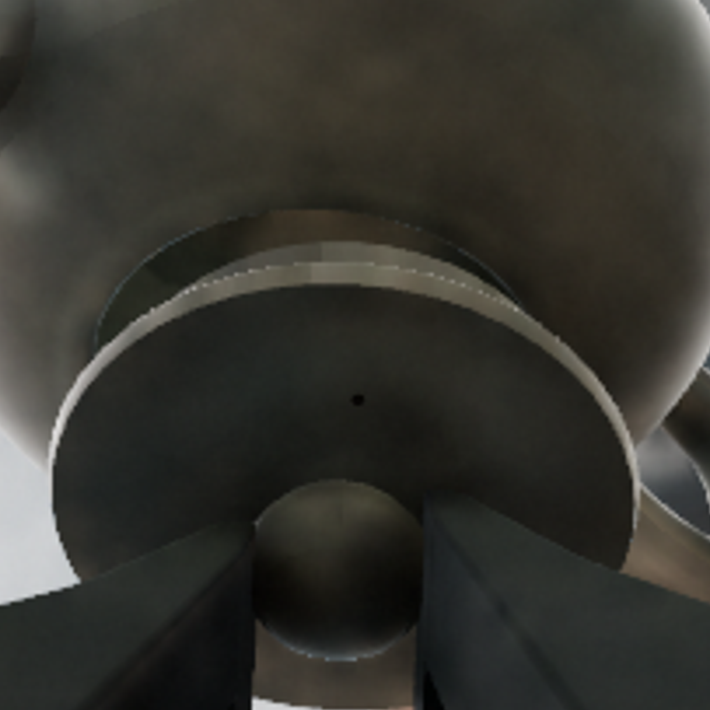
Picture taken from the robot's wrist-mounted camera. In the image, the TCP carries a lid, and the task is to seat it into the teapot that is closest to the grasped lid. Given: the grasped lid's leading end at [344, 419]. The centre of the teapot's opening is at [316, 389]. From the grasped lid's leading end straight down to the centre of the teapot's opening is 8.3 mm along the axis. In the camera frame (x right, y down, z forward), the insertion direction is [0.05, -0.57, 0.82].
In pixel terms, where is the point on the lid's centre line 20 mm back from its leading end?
[335, 616]
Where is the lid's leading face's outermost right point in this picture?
[570, 432]
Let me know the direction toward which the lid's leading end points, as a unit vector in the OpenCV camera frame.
[0.05, -0.49, 0.87]
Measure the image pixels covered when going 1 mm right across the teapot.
11.5
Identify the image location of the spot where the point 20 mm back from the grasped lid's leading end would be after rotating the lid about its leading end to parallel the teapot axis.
[336, 632]
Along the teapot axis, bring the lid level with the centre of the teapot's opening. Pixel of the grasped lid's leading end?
[347, 345]
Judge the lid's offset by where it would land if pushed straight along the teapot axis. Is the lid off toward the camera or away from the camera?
toward the camera
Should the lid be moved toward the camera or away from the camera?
away from the camera
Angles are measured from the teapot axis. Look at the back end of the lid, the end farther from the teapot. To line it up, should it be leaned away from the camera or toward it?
Away
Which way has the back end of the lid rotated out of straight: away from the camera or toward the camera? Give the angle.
Toward the camera, 5°
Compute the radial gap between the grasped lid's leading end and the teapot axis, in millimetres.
6.1 mm
